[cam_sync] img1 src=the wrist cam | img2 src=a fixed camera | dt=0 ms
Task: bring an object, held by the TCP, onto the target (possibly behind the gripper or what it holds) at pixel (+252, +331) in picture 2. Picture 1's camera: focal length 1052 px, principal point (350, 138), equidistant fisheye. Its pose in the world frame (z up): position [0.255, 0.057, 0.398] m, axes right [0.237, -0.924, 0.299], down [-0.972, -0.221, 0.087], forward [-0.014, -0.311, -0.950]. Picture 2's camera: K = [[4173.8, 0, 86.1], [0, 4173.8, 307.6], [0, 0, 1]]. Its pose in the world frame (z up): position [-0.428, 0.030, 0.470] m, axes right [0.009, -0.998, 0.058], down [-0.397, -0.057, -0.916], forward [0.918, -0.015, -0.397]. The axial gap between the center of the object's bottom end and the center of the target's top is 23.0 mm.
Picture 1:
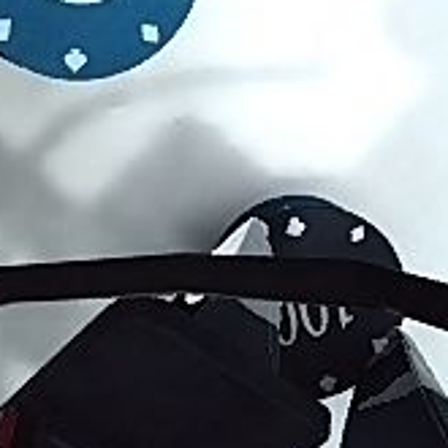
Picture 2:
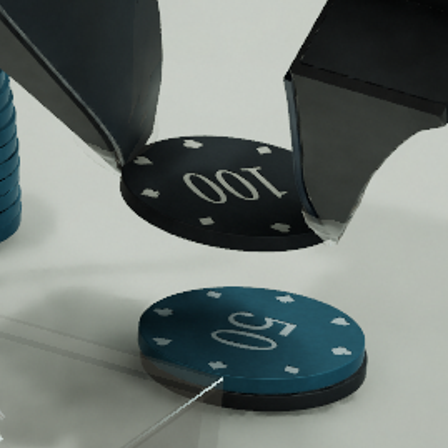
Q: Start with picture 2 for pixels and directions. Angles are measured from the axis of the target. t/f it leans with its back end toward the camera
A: true
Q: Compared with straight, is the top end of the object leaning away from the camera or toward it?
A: Toward
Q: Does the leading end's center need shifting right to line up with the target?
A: yes
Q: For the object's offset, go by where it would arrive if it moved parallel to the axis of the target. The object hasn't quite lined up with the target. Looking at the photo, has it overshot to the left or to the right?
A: It has overshot to the left.
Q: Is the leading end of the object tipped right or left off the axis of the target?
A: left
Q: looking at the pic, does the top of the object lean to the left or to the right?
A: right
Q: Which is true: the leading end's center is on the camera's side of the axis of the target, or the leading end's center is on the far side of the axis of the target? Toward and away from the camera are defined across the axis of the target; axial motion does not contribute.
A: far side
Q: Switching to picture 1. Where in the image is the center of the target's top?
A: (298, 287)
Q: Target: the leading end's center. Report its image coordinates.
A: (307, 303)
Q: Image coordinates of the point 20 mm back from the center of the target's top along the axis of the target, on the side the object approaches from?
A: (324, 310)
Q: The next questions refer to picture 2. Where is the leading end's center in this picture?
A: (233, 200)
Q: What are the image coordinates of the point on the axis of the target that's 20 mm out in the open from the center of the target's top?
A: (260, 221)
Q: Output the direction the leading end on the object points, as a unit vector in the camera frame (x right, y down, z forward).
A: [-0.12, 0.88, 0.45]
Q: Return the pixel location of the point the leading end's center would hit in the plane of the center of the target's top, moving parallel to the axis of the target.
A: (223, 326)
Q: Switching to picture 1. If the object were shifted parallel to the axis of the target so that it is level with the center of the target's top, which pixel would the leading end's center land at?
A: (278, 277)
